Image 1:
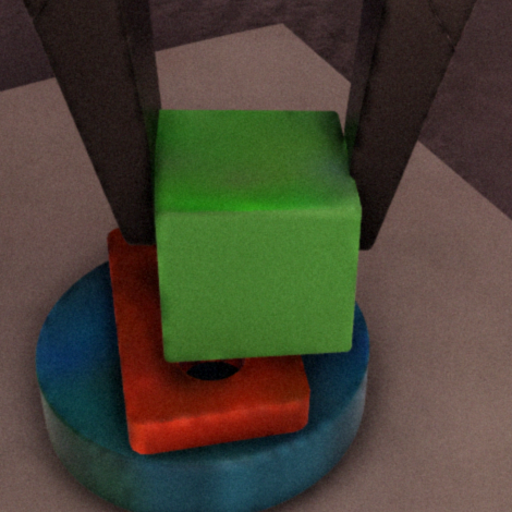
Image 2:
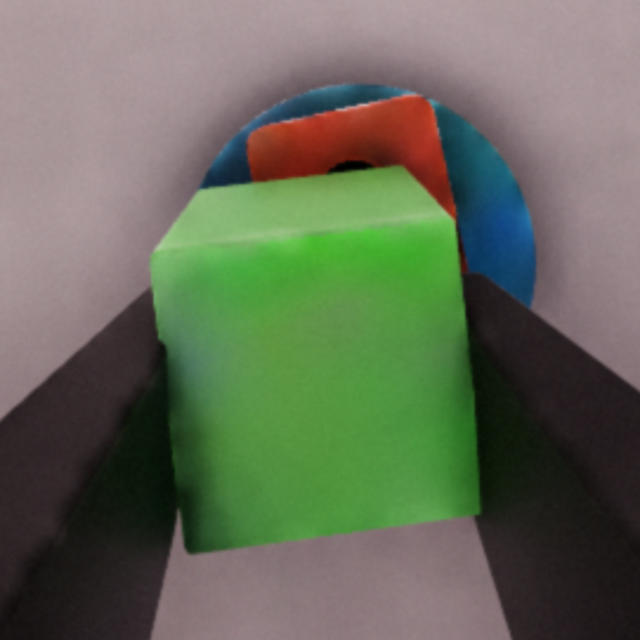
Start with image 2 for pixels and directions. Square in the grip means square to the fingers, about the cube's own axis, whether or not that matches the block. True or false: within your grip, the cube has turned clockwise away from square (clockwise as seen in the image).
False

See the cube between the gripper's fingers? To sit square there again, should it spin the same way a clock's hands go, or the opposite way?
It should spin the same way as a clock's hands, by 5°.

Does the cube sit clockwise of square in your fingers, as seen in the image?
No

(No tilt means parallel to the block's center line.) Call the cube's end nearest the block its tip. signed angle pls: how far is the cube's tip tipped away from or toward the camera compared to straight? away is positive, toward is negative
-4°

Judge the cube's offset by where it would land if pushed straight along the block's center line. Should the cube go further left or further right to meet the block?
right

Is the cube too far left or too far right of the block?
left

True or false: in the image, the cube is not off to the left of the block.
False

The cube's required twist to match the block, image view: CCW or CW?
CCW
